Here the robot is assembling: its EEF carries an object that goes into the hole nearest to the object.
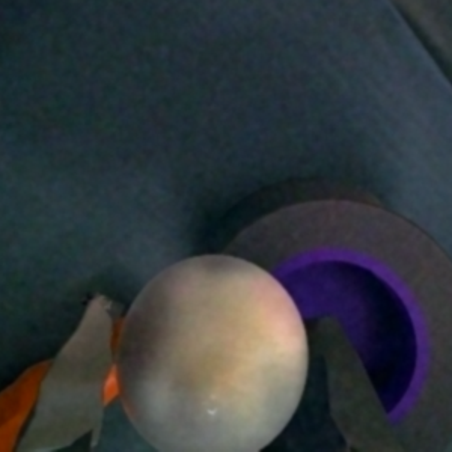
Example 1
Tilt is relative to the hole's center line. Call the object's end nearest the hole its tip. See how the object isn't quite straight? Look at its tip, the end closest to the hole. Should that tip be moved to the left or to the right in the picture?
Right
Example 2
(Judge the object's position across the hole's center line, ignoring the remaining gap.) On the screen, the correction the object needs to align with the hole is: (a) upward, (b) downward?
(b) downward
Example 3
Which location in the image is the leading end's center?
(214, 349)
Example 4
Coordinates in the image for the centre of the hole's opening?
(333, 345)
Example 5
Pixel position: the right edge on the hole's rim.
(418, 346)
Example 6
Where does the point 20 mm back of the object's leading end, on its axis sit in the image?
(209, 376)
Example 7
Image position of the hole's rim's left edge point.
(248, 345)
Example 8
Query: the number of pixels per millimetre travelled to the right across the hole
4.2
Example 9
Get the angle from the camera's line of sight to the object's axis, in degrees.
13
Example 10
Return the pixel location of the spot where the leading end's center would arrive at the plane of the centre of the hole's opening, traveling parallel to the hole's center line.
(223, 331)
